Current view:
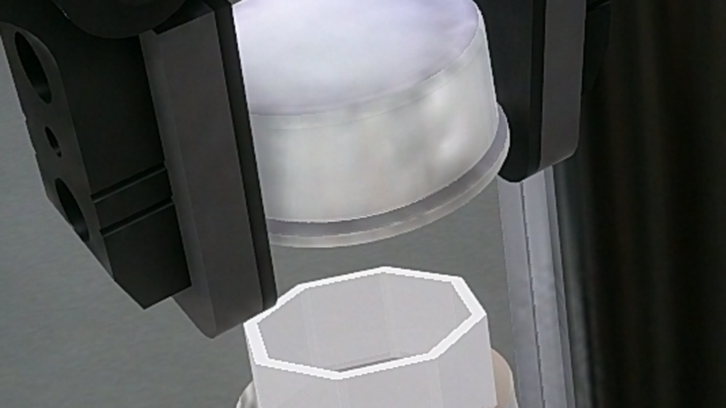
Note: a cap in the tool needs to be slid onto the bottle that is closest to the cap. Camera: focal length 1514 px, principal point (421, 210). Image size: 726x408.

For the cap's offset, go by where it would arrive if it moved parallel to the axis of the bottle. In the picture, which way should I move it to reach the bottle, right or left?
left
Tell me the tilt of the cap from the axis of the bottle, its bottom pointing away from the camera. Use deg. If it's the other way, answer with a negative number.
11
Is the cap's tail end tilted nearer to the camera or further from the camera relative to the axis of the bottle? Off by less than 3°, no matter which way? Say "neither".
nearer
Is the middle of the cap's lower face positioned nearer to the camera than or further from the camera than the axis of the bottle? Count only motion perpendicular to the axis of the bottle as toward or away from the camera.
further
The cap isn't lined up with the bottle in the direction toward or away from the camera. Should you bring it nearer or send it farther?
Nearer
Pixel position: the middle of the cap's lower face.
(354, 157)
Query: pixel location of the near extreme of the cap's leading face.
(369, 243)
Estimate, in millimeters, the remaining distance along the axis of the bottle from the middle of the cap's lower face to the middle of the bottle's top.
17 mm
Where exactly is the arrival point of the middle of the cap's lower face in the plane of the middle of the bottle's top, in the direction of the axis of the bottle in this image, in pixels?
(377, 312)
